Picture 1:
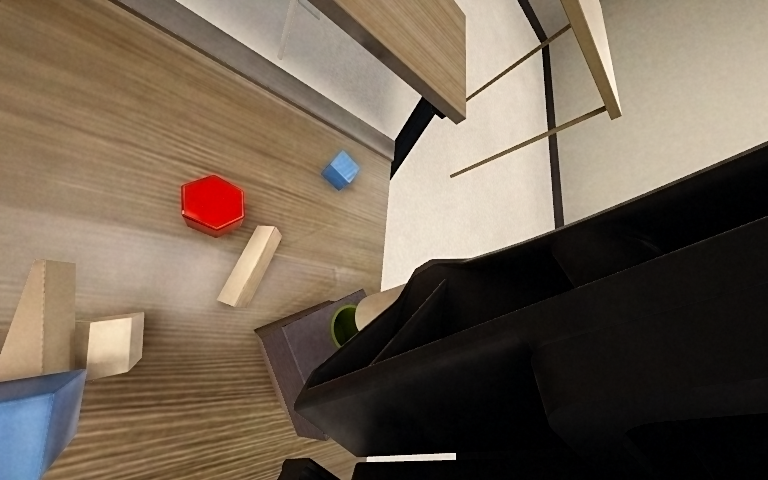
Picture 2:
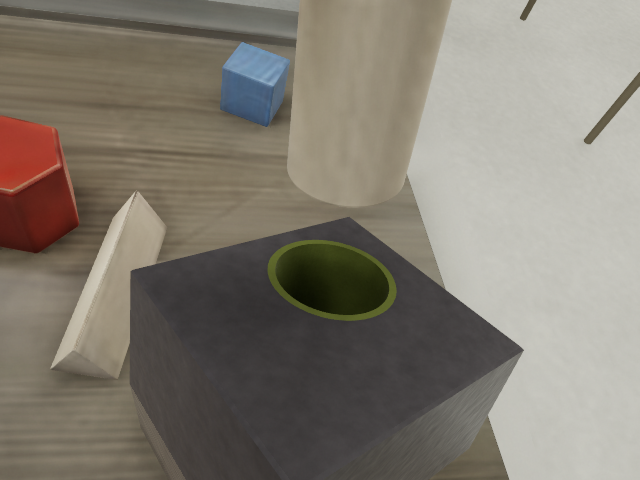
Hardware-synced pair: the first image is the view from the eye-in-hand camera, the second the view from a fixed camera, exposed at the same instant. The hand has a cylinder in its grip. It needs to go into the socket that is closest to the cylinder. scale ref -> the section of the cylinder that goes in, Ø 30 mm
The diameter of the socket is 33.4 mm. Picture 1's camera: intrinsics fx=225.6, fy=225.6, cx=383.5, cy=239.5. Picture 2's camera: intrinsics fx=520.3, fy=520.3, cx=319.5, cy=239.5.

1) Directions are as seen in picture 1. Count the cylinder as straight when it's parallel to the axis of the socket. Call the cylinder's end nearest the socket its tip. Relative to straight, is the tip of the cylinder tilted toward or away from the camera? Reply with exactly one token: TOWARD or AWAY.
AWAY

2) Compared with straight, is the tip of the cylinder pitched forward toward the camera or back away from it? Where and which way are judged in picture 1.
The tip is pitched back away from the camera.

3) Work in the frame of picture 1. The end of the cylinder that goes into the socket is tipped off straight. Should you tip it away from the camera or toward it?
toward

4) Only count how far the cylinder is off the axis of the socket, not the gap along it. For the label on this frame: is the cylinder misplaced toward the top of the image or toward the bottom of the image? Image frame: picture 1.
Top

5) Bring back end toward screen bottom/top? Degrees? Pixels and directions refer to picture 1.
Toward screen top, 6°

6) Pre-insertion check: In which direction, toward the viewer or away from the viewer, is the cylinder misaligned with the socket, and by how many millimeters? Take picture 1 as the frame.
Toward the viewer, 3.3 mm
